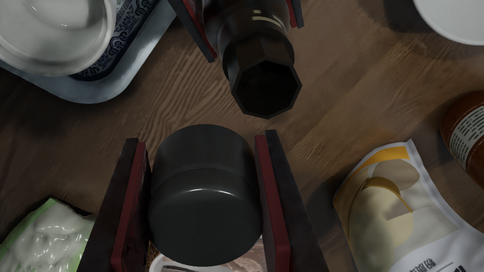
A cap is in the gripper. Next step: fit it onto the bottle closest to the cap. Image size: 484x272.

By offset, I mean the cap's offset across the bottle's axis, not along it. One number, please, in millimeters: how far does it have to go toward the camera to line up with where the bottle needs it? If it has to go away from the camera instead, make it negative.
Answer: +6.5 mm

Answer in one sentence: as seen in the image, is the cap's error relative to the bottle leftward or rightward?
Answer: Its error is leftward.

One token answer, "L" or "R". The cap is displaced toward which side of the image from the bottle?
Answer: L

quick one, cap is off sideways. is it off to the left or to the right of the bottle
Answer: to the left
